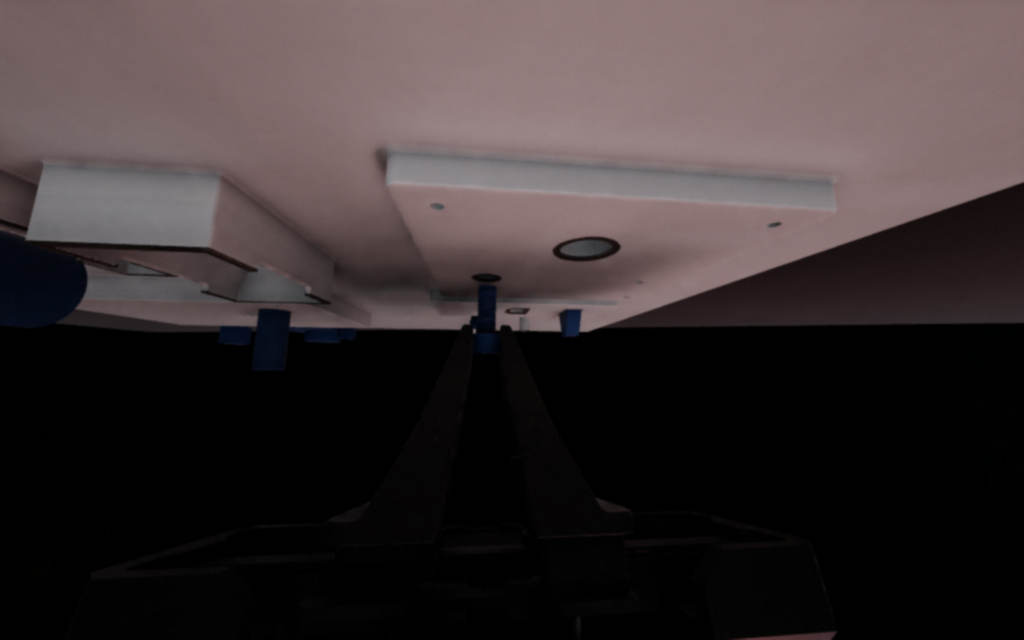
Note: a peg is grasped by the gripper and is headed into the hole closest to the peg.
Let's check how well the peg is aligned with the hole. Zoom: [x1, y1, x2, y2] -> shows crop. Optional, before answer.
[440, 250, 540, 350]
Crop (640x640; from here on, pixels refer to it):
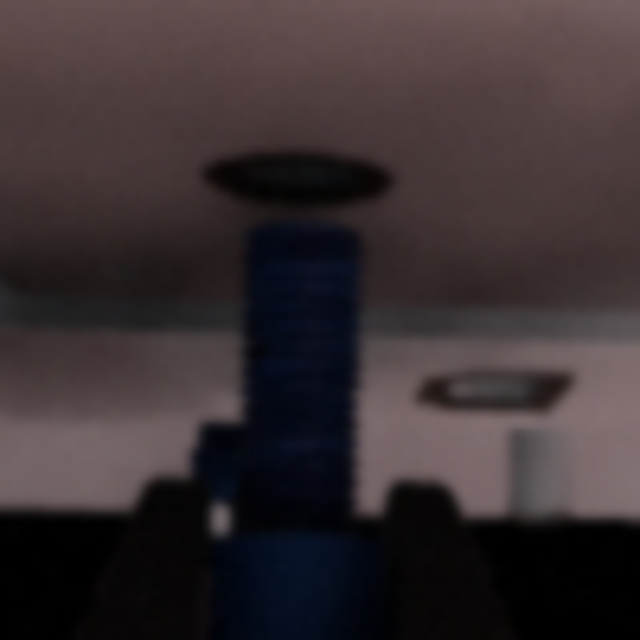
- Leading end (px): (304, 235)
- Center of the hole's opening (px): (299, 180)
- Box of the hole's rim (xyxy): [234, 161, 362, 197]
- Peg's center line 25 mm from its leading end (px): (295, 613)
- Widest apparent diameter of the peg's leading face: 123 px
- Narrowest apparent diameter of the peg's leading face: 27 px
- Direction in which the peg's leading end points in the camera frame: [0.01, -0.99, 0.12]
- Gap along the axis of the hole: 4.7 mm
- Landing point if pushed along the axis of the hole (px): (305, 167)
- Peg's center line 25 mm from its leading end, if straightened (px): (297, 612)
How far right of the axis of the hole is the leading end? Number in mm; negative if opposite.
0.4
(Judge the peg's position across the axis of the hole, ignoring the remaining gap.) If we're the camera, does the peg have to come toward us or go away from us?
away from us
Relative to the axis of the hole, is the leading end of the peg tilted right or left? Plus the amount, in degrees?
0°
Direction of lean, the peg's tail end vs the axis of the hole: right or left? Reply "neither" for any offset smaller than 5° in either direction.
neither
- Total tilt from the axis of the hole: 2°
